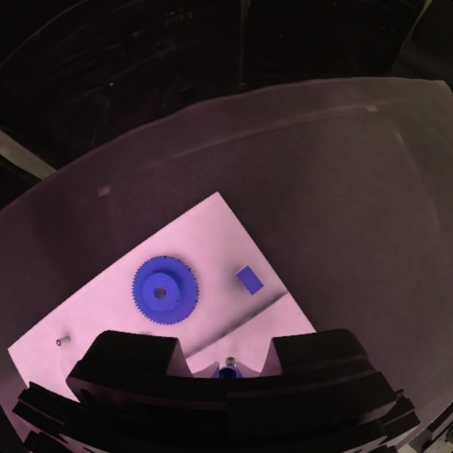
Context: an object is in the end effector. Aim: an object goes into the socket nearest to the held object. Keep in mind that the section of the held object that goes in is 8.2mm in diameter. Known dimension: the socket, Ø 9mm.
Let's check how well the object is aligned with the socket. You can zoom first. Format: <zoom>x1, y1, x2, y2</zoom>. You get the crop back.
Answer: <zoom>170, 320, 270, 420</zoom>
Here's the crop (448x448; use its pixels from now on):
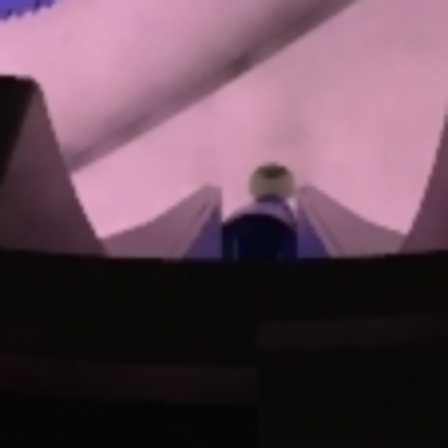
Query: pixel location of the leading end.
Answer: (269, 216)
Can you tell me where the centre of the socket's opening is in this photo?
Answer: (272, 185)
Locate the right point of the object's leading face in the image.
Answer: (293, 215)
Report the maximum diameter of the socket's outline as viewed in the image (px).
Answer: 47 px
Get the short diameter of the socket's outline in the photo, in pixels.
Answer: 40 px
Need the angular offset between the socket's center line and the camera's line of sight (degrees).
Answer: 24.7 degrees
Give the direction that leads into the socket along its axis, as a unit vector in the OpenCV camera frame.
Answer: [0.01, 0.18, 0.98]
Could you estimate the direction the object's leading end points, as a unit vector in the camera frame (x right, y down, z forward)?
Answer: [0.09, 0.42, 0.90]
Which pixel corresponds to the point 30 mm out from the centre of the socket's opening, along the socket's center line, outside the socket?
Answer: (273, 255)
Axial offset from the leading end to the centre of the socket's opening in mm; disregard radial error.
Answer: 19.6 mm
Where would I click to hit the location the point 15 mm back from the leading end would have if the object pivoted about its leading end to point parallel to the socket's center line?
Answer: (269, 254)
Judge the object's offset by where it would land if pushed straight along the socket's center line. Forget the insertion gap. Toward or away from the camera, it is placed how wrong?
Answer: Too much toward the camera
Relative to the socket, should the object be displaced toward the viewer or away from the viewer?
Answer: Away from the viewer
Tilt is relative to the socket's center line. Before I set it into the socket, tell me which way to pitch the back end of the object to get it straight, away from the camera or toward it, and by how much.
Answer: Away from the camera by 14.7°
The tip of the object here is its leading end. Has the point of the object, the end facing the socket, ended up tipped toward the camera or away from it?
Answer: Away from it
